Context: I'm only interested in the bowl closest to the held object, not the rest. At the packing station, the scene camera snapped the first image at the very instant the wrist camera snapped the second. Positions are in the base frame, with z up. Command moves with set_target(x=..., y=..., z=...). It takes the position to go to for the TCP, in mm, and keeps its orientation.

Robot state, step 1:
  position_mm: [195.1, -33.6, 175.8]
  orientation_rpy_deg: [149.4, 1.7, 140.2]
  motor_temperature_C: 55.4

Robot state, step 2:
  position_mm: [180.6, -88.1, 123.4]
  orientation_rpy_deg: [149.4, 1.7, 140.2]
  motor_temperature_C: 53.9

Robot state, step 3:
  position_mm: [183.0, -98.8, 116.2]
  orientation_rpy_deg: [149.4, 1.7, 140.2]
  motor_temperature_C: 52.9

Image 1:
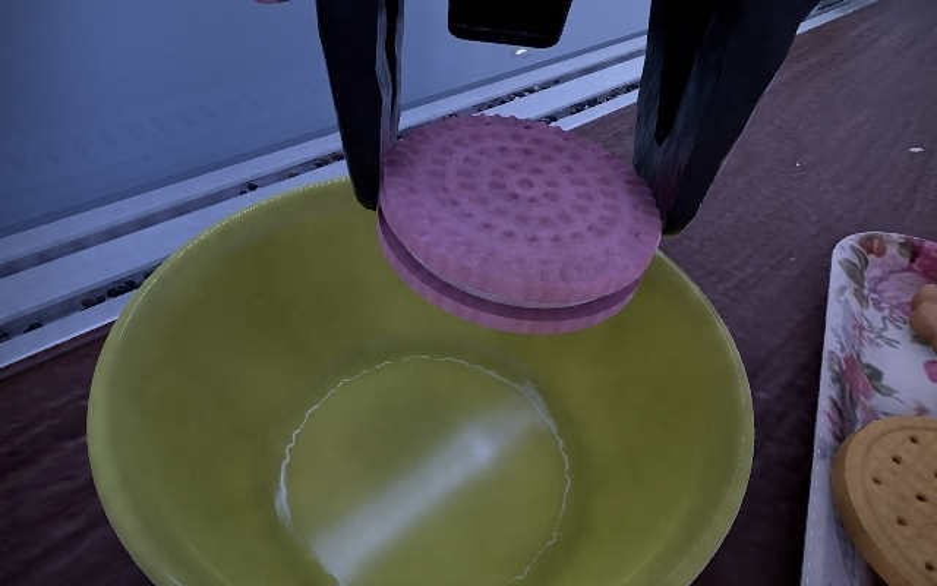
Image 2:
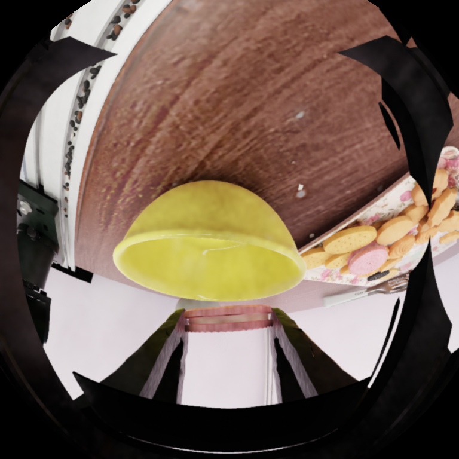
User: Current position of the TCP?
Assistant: [183.0, -98.8, 116.2]
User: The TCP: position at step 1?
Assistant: [195.1, -33.6, 175.8]
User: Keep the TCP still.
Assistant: set_target(x=183.0, y=-98.8, z=116.2)
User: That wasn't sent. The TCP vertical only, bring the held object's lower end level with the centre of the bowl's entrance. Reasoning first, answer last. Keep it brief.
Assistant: Now at [183.0, -98.8, 116.2]
Move by [0.0, 0.0, -17.0]
x: 183.0 + 0.0 = 183.0
y: -98.8 + 0.0 = -98.8
z: 116.2 - 17.0 = 99.2
Answer: set_target(x=183.0, y=-98.8, z=99.2)
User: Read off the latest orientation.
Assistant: [149.4, 1.7, 140.2]
